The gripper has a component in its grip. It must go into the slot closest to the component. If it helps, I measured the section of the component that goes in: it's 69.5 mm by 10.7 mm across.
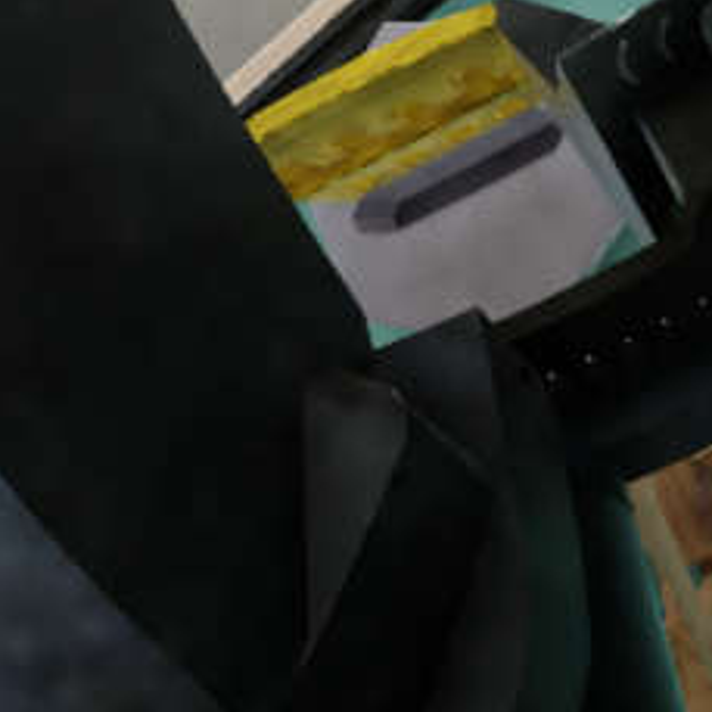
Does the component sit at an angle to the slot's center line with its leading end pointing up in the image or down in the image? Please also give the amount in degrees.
0 deg
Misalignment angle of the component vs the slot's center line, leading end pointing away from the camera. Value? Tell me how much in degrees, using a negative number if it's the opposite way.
1
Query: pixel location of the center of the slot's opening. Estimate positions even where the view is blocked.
(455, 175)
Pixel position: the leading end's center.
(447, 144)
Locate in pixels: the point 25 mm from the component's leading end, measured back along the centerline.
(422, 135)
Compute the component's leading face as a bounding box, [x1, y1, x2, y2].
[345, 81, 555, 202]
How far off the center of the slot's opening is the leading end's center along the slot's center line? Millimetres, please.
Hard to tell at this size: about 10 to 34 mm. A closer look would help.
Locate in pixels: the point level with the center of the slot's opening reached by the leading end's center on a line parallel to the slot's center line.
(461, 149)
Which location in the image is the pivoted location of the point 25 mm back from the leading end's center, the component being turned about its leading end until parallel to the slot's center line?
(420, 135)
